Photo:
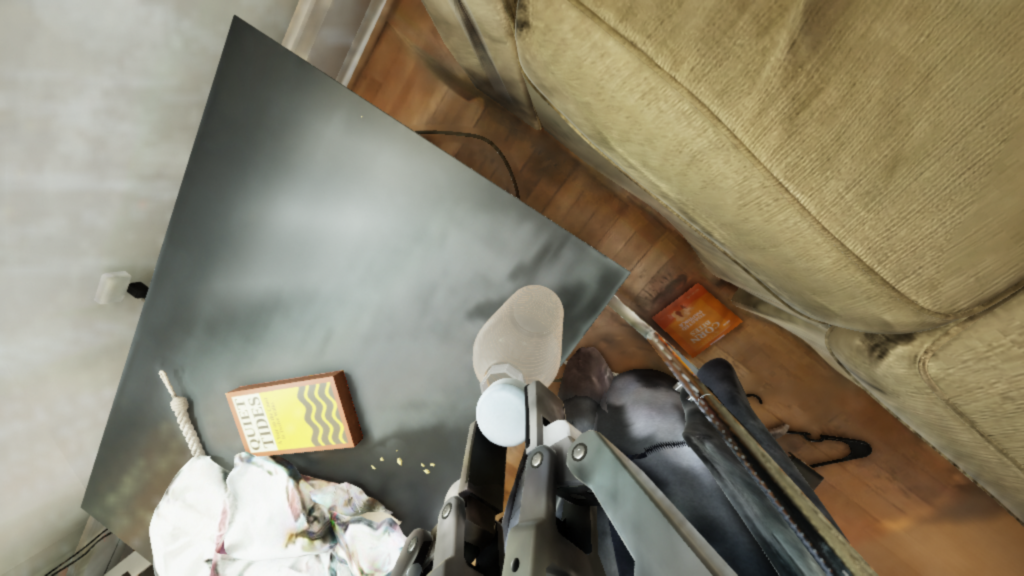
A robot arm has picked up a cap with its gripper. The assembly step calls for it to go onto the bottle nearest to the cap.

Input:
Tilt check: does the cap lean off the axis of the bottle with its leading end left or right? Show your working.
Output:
Leading end at [510, 406]
10 mm back along its center line: [506, 413]
If it were straight, that would be at [506, 418]
The difference has a component of 1.5 px left
At about 2.08 px/mm, that's 1.5 / 2.08 = 0.7 mm
Its rear end leans asin(0.7 / 10) = 4° that way, so its leading end points right
Answer: right

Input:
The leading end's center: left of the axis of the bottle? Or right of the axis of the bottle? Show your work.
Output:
Leading end at [510, 406], bottle at [501, 390]
Gap along the axis ≈ 10.9 mm
Pushed straight on, it lands at [513, 396]
Its miss has a component of 13.9 px right
Scale that way ≈ 1.83 px/mm
Offset = 13.9 / 1.83 = 7.6 mm
Answer: right

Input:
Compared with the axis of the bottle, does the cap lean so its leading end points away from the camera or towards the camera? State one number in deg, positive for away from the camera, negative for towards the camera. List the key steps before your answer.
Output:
If it were straight, the cap would be seen about 32° from end-on
It's seen about 21° from end-on
Its rear end leans 32 - 21 = 11° towards the camera, so its leading end points away from the camera
Answer: 11

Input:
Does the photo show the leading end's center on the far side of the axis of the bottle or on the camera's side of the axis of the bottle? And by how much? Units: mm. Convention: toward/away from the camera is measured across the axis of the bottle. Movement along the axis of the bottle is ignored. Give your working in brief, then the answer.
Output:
Leading end at [510, 406], bottle at [501, 390]
Gap along the axis ≈ 10.9 mm
Pushed straight on, it lands at [513, 396]
Its miss has a component of 0.3 px away from the camera
Scale that way ≈ 1.64 px/mm
Offset = 0.3 / 1.64 = 0.2 mm
Answer: 0.2 mm to the far side

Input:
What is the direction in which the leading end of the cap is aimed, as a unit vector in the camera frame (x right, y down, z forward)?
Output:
[0.18, 0.04, 0.98]

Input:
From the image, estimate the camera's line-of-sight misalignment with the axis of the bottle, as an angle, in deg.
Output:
30

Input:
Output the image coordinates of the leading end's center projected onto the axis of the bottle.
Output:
[496, 400]
